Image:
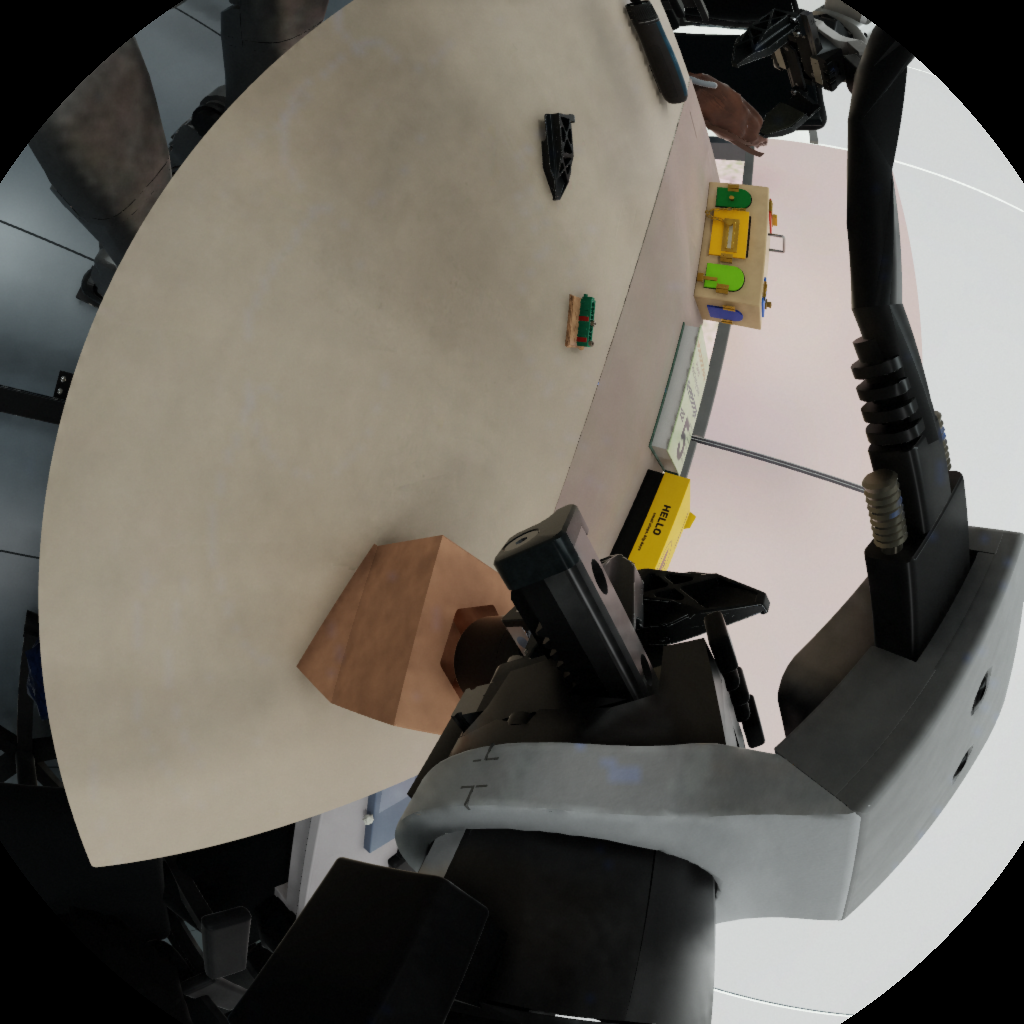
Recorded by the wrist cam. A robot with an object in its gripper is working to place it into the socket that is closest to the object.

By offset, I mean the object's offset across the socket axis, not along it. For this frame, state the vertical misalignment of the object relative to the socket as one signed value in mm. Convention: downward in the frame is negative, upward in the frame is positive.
-3 mm
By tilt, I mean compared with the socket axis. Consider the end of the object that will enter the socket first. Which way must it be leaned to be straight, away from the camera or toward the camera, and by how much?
Toward the camera, 13°
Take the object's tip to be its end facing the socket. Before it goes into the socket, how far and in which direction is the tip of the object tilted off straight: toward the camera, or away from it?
13° away from the camera
